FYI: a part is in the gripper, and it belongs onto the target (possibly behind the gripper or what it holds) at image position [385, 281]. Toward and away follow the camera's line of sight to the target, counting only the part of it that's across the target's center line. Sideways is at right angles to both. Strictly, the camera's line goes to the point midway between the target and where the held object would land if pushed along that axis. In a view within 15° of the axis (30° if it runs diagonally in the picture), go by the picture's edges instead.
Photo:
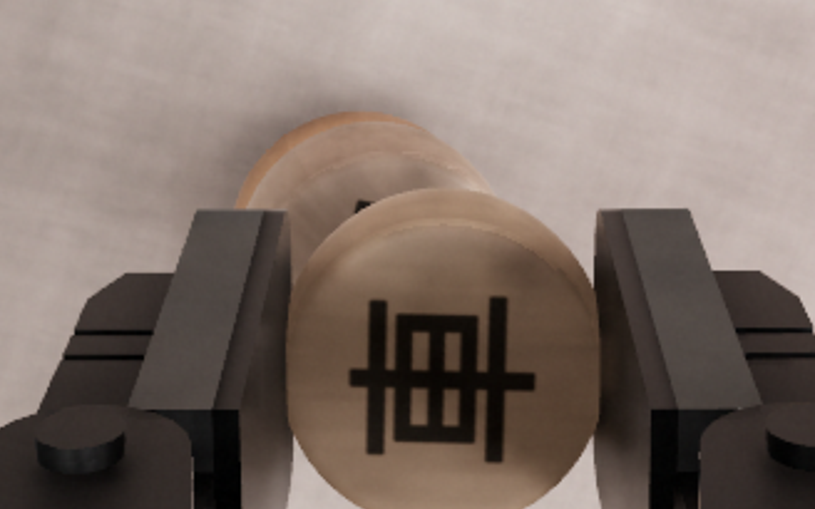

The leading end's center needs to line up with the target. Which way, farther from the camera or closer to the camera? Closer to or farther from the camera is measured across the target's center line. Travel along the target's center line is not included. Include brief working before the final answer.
Leading end at (443, 333), target at (385, 281)
Gap along the axis ≈ 22.3 mm
Pushed straight on, it lands at (389, 235)
Its miss has a component of 39.1 px closer to the camera
Scale that way ≈ 10.24 px/mm
Offset = 39.1 / 10.24 = 3.8 mm
So: farther
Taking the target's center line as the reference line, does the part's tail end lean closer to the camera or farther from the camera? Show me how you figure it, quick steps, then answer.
Leading end at (443, 333)
10 mm back along its center line: (442, 377)
If it were straight, that would be at (472, 386)
The difference has a component of 20.9 px closer to the camera
At about 12.06 px/mm, that's 20.9 / 12.06 = 1.7 mm
Its tail end leans asin(1.7 / 10) = 10° that way, so its leading end points farther from the camera
So: closer
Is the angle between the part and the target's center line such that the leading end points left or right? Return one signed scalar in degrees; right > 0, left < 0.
9
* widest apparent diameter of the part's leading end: 308 px
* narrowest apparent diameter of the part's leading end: 296 px
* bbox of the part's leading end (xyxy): [290, 184, 596, 480]
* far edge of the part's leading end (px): (509, 467)
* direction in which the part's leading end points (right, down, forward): [0.00, -0.14, 0.99]
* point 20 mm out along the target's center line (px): (432, 373)
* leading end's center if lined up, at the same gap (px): (439, 385)
